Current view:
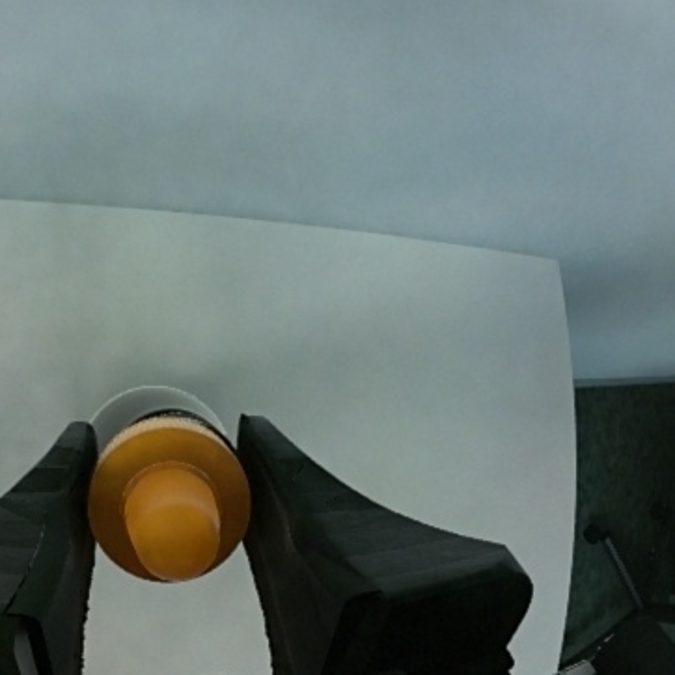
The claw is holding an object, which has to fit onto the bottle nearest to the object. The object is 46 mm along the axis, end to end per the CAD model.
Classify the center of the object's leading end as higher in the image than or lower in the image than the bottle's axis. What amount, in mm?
2.3 mm lower
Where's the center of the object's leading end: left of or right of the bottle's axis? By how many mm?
7.4 mm left
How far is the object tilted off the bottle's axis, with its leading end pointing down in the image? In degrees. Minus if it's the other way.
-5
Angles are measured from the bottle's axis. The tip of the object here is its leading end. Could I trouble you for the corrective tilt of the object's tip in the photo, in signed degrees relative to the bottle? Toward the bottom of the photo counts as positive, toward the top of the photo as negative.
+5°
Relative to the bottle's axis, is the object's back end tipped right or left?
Left
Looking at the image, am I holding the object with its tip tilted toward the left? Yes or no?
No
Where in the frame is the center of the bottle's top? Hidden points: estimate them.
x=189, y=474
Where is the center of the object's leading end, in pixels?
x=166, y=489
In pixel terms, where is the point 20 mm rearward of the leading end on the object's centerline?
x=171, y=510
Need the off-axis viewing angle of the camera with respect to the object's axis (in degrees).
11
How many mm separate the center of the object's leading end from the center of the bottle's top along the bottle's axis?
Unclear from nearly end-on: about 7 to 21 mm. A side view would help.
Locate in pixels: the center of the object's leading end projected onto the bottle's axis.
x=200, y=478
